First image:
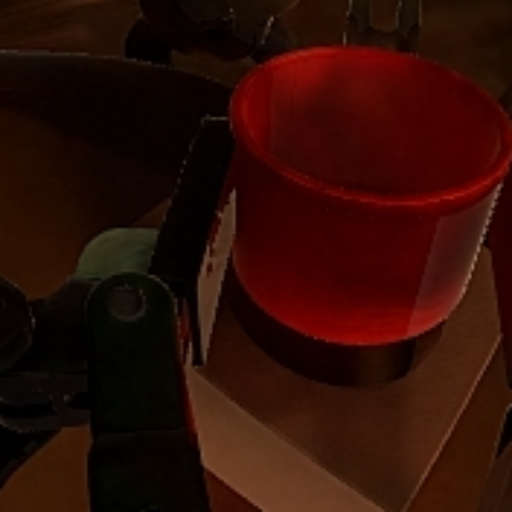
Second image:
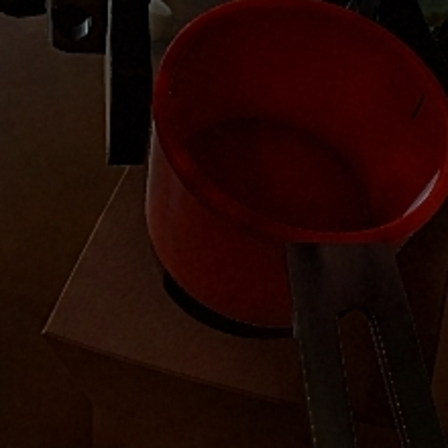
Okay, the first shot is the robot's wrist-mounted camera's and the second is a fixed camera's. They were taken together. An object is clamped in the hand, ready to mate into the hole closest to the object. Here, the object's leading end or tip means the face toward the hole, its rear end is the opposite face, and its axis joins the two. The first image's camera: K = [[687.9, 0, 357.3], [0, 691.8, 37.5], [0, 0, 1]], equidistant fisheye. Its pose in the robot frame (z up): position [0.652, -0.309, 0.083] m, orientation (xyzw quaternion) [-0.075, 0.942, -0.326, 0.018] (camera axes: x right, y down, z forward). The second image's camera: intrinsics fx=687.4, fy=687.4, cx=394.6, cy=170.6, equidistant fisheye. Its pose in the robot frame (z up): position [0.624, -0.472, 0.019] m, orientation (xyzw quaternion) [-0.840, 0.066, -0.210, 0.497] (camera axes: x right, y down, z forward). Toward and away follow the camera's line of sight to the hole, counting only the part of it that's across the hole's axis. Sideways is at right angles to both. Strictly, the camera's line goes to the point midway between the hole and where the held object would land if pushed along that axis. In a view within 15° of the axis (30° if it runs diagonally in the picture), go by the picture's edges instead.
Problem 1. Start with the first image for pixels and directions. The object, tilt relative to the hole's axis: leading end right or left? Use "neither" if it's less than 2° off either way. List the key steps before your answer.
Leading end at [351, 255]
30 mm back along its center line: [370, 136]
If it were straight, that would be at [408, 160]
The difference has a component of 45.3 px left
At about 5.53 px/mm, that's 45.3 / 5.53 = 8.2 mm
Its rear end leans asin(8.2 / 30) = 16° that way, so its leading end points right
Answer: Right
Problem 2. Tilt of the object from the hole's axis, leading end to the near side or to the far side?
Near side
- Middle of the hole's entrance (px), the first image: [337, 280]
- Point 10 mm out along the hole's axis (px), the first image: [353, 254]
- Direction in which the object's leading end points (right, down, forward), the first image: [-0.12, 0.89, 0.43]
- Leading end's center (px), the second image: [267, 214]
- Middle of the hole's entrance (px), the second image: [268, 230]
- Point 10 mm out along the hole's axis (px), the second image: [266, 201]
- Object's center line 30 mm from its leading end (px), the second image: [306, 124]
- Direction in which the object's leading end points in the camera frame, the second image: [-0.36, 0.55, 0.75]
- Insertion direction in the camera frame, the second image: [-0.10, 0.65, 0.76]
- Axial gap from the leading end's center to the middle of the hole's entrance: 7.8 mm
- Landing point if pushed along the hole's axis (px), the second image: [269, 236]
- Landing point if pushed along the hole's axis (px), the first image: [338, 275]
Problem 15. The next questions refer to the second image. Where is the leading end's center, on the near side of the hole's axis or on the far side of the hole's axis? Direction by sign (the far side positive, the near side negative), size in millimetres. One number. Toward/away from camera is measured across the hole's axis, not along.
-1.4
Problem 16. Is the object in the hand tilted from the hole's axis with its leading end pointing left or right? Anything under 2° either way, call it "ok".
Left
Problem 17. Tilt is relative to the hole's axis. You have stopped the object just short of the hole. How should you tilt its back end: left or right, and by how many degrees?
Left, 15°
